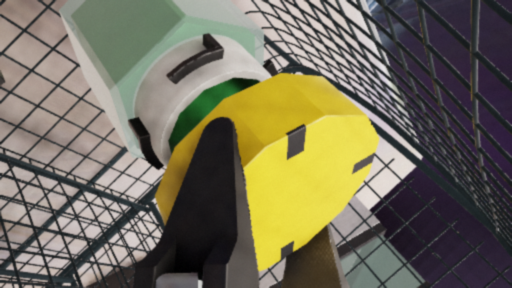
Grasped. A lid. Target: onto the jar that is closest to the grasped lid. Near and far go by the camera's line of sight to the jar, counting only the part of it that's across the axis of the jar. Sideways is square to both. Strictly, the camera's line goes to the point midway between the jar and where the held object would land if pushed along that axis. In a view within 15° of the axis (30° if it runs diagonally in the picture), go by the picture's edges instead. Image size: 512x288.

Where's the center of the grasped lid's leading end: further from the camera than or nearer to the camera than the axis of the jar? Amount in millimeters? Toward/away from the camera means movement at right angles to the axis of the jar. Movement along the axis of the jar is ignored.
nearer, 5 mm

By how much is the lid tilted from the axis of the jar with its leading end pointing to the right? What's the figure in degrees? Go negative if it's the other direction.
0

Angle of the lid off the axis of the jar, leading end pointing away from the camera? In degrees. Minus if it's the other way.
0
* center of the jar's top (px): (223, 127)
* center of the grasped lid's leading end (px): (254, 162)
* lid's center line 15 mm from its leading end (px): (284, 198)
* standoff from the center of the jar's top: 21 mm
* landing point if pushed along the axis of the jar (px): (219, 119)
